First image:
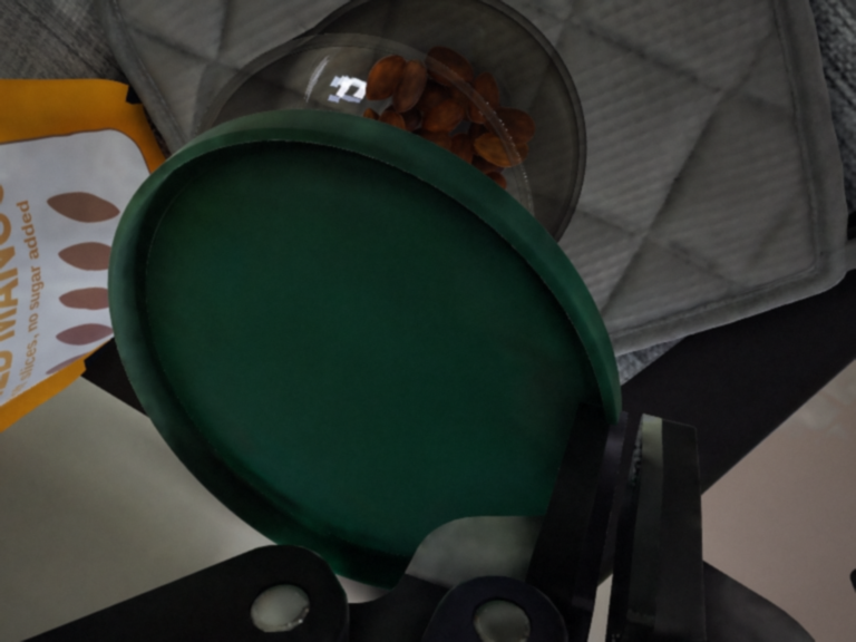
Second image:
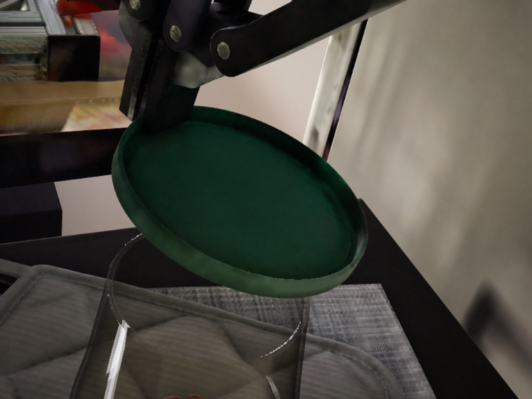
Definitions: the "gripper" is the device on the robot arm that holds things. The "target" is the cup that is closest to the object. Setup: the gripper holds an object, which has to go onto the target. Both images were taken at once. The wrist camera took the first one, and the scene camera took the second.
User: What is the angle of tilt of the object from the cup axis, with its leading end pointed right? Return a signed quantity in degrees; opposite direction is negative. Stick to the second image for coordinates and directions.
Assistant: -13
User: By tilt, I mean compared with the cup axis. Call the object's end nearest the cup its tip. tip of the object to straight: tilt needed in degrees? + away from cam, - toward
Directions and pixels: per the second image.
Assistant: +2°
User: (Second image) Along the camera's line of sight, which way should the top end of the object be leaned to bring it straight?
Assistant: Toward the camera
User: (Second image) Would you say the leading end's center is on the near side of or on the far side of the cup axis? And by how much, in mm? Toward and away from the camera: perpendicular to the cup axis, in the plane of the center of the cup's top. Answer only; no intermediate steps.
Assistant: 20 mm to the far side
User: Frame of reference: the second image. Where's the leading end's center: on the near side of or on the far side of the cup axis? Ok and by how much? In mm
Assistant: 20 mm to the far side
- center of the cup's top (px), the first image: [351, 230]
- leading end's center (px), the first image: [350, 381]
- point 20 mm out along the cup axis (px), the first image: [316, 265]
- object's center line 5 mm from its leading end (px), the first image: [337, 399]
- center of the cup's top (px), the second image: [210, 286]
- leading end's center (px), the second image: [241, 199]
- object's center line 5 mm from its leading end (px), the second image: [247, 188]
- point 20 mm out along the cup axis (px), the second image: [219, 242]
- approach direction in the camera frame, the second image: [-0.19, 0.78, 0.60]
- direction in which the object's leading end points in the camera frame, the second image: [-0.40, 0.74, 0.54]
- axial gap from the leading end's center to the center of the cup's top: 24 mm
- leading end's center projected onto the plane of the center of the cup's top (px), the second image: [230, 250]
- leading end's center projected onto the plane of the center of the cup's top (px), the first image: [385, 324]
